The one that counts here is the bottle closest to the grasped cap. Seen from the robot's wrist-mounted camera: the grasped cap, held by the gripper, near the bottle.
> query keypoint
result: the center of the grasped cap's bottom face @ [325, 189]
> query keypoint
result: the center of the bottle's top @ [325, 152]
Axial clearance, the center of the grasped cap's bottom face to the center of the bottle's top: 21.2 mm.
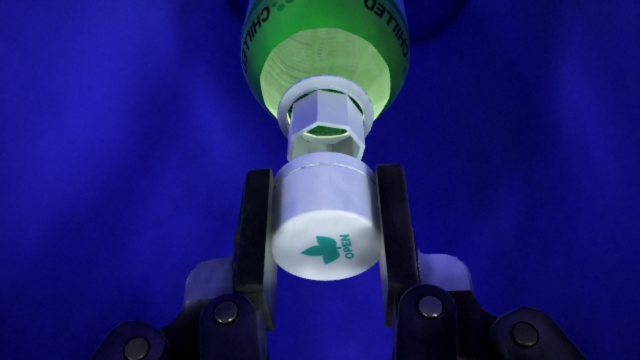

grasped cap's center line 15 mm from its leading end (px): [326, 232]
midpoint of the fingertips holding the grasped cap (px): [325, 187]
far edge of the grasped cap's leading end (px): [325, 223]
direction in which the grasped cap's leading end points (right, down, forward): [-0.02, -0.73, 0.69]
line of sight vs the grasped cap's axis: 48°
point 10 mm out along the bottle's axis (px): [325, 174]
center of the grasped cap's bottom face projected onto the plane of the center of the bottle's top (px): [324, 141]
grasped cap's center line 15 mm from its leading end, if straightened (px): [325, 229]
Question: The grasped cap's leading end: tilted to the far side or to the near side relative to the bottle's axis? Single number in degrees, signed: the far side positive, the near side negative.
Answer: -5
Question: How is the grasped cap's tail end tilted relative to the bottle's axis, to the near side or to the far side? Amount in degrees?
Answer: 5° to the far side
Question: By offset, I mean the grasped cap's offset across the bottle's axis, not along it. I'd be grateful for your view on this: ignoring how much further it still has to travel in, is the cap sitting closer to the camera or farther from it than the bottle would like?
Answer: closer
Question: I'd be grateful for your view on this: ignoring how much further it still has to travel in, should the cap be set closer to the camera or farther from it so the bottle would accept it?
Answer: farther
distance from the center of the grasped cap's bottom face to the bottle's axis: 0.0044 m
